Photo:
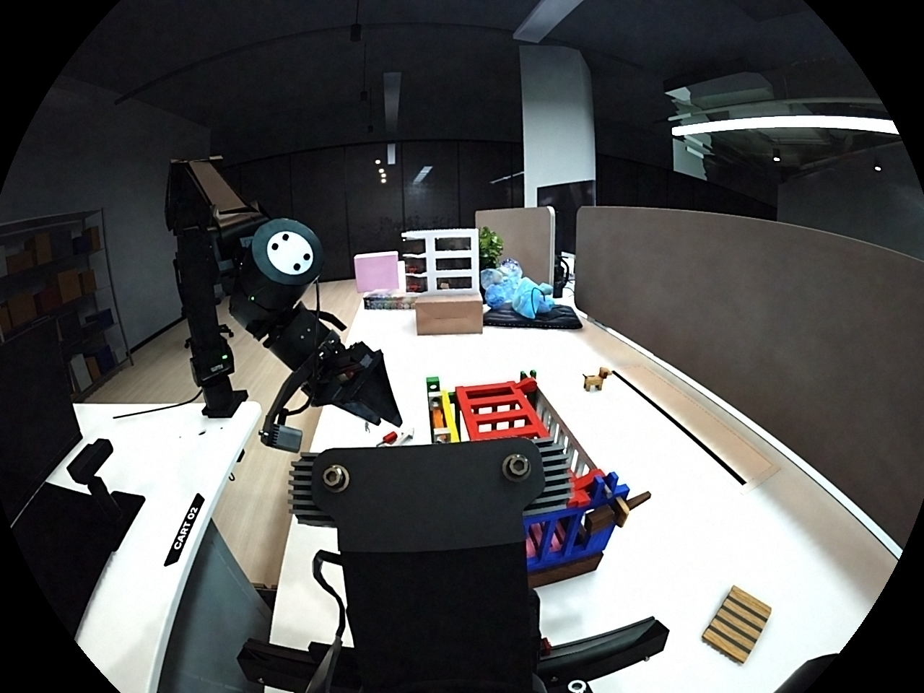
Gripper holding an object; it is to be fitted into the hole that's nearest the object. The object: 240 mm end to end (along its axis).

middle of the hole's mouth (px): [443, 439]
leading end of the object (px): [438, 438]
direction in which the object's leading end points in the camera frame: [-0.08, -0.45, 0.89]
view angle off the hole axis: 37.7 degrees
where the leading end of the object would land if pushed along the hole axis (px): [438, 435]
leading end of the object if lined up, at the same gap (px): [443, 442]

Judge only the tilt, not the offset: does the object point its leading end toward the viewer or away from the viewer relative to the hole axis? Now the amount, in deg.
Unclear from this view: probably between 34.0 degrees toward and 8.0 degrees away. I'd look again from closer, or from another side.

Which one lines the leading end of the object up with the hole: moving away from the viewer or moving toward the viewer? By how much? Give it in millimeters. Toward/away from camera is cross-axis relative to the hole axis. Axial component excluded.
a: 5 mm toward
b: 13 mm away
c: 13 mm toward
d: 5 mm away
d

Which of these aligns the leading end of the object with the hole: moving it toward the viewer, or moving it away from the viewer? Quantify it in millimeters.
away, 5 mm

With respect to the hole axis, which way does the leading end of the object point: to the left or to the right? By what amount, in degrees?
Hard to tell from this view: somewhere between 14.0 degrees left and 28.0 degrees right. I'd look again from closer, or from another side.
